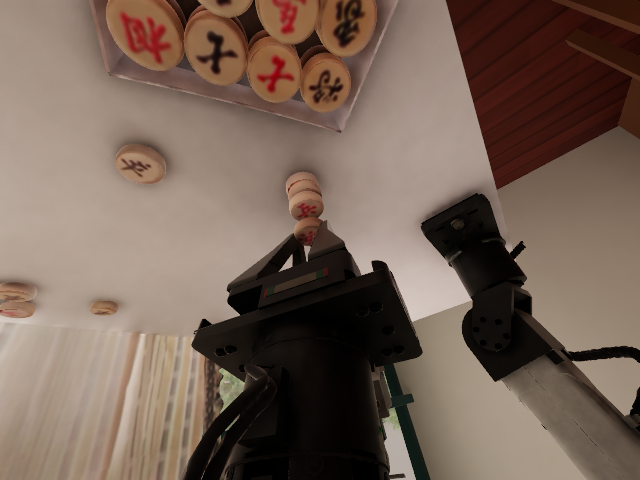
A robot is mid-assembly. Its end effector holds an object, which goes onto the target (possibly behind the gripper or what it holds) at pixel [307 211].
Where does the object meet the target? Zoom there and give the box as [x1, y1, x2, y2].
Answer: [270, 180, 370, 280]
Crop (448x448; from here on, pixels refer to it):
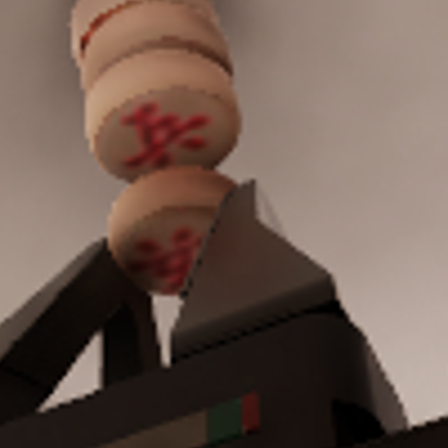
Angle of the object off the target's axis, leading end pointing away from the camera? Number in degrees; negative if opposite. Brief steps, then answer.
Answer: Leading end at [180, 213]
10 mm back along its center line: [185, 254]
If it were straight, that would be at [189, 257]
The difference has a component of 2.6 px closer to the camera
At about 3.28 px/mm, that's 2.6 / 3.28 = 0.8 mm
Its rear end leans asin(0.8 / 10) = 5° that way, so its leading end points farther from the camera
Answer: +5
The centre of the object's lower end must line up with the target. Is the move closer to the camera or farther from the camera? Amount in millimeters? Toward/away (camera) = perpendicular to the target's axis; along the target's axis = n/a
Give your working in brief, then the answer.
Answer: Leading end at [180, 213], target at [168, 142]
Gap along the axis ≈ 2.3 mm
Pushed straight on, it lands at [178, 203]
Its miss has a component of 61.9 px farther from the camera
Scale that way ≈ 3.62 px/mm
Offset = 61.9 / 3.62 = 17.1 mm
Answer: 17.1 mm closer
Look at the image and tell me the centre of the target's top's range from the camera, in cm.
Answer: 19.5 cm
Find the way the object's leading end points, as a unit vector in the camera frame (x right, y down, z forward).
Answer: [-0.12, -0.77, 0.63]
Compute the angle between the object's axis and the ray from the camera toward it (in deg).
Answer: 48
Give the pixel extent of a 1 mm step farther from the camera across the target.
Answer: 3.9
